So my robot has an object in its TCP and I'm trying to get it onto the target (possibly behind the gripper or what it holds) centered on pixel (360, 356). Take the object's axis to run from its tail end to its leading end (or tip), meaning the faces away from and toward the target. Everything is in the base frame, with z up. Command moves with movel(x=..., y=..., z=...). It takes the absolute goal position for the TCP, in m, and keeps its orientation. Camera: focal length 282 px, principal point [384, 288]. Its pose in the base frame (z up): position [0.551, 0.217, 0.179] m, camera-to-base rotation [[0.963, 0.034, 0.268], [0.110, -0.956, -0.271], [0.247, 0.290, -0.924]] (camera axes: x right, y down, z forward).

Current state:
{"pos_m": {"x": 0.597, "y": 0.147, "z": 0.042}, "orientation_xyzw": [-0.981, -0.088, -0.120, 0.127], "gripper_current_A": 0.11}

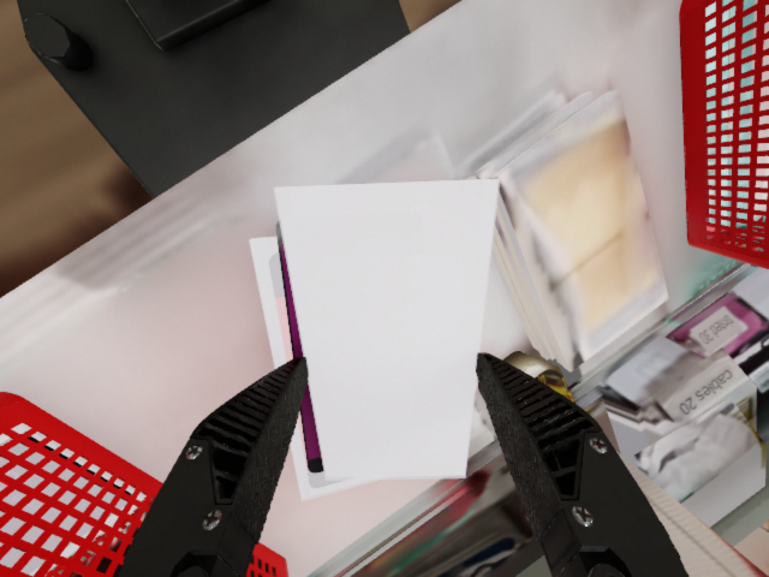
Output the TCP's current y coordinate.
0.147

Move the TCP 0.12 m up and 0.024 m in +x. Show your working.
Now at {"x": 0.597, "y": 0.147, "z": 0.042}
Move by {"x": 0.024, "y": 0.000, "z": 0.120}
x: 0.597 + 0.024 = 0.621
y: 0.147 + 0.000 = 0.147
z: 0.042 + 0.120 = 0.162
Answer: movel(x=0.621, y=0.147, z=0.162)
